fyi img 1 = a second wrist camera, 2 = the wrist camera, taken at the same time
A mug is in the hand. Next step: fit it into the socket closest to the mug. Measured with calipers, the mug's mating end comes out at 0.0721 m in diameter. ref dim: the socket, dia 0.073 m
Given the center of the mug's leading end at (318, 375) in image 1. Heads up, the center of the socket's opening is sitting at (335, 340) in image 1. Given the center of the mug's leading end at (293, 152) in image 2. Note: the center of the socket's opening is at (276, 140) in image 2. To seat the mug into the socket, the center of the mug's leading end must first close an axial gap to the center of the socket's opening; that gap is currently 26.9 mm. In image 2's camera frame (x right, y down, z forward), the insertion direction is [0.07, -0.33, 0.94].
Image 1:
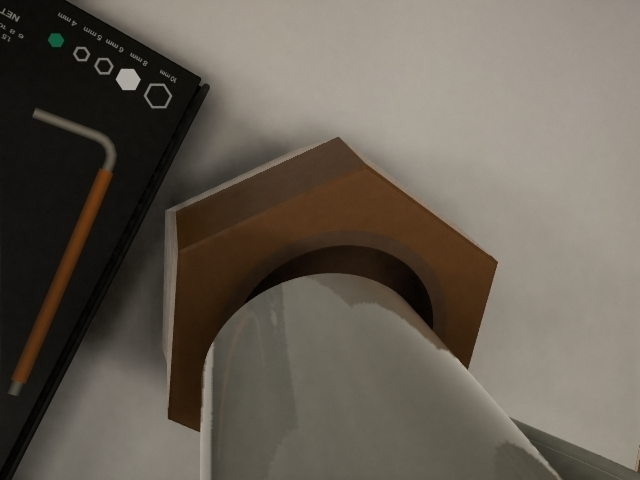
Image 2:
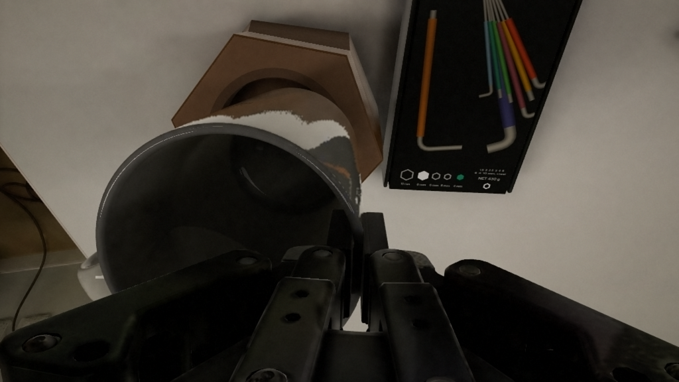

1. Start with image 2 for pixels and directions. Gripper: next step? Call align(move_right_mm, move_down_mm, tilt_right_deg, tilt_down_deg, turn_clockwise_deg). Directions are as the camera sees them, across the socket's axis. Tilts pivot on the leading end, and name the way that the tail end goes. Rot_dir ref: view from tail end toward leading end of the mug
align(-14.2, -0.2, 0, 0, 0)
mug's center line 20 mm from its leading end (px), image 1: (334, 419)
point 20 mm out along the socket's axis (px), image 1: (351, 374)
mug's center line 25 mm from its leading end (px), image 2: (285, 165)
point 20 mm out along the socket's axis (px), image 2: (270, 148)
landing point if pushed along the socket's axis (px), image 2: (300, 140)
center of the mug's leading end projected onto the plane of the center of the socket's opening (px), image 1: (300, 327)
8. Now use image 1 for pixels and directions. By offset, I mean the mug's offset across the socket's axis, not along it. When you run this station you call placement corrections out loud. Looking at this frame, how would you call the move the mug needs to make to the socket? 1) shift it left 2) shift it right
2
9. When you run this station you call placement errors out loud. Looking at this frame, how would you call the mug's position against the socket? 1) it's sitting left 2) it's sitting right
1
